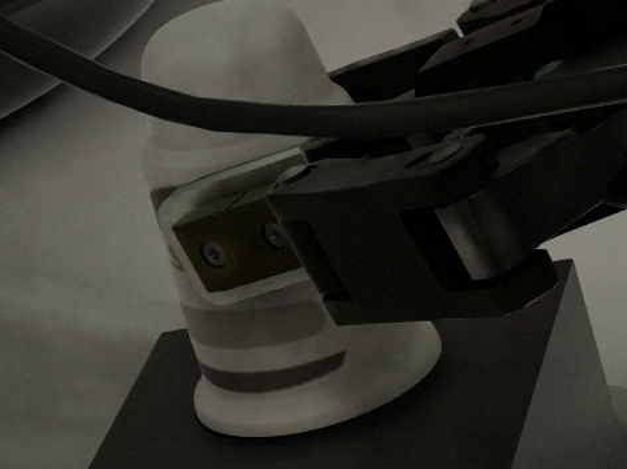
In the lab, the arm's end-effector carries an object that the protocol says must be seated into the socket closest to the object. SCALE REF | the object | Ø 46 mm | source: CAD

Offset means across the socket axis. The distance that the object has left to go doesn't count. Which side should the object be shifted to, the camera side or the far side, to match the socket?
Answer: The far side, 6 mm.
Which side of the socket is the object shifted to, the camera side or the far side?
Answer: The camera side, 6 mm.
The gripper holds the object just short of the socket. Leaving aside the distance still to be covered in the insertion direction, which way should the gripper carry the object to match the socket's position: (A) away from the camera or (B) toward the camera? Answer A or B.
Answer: A
